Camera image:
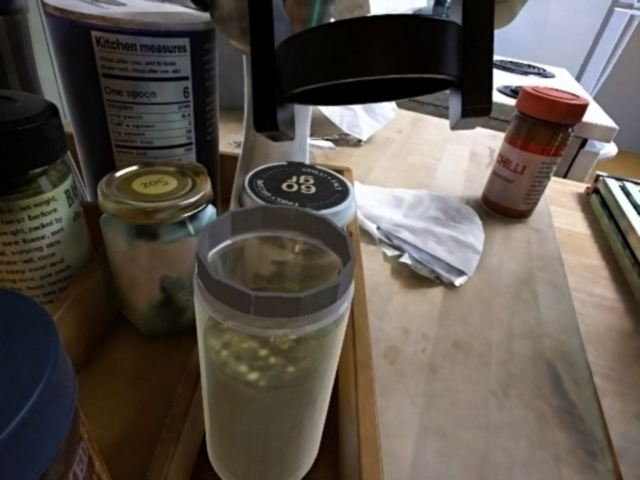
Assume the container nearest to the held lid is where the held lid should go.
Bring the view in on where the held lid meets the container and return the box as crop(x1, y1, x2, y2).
crop(110, 60, 500, 450)
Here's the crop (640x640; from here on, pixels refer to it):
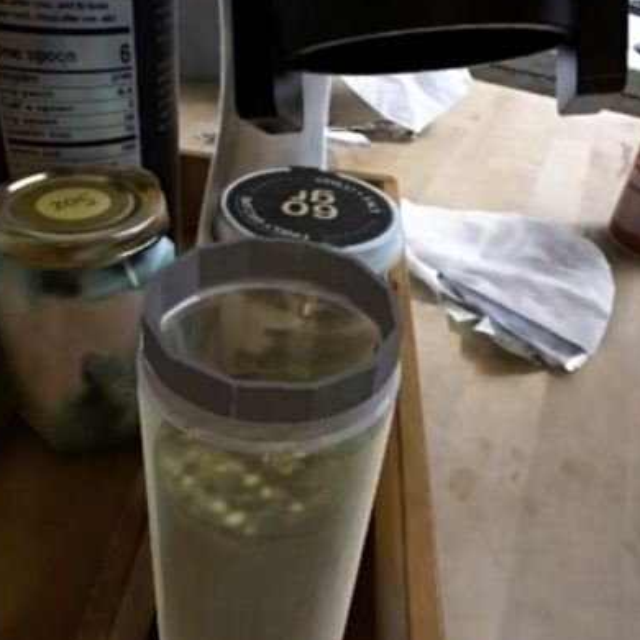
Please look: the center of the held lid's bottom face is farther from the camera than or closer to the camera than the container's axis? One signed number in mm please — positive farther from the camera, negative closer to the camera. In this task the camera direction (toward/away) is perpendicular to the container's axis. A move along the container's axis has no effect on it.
24.5
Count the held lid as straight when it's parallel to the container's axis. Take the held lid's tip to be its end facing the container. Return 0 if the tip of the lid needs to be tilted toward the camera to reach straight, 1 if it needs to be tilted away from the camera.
1
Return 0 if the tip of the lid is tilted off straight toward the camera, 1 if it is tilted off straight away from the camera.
0
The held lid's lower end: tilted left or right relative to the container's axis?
right
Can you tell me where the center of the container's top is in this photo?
(276, 300)
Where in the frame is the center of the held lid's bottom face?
(424, 56)
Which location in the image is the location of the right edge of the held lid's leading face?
(574, 45)
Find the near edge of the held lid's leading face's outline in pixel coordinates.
(429, 29)
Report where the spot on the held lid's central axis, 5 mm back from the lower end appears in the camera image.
(423, 24)
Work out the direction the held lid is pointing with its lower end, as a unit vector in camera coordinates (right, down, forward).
[0.07, 0.97, 0.22]
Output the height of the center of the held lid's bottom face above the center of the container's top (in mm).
37.8
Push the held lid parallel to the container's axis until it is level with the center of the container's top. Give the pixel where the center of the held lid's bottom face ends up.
(388, 246)
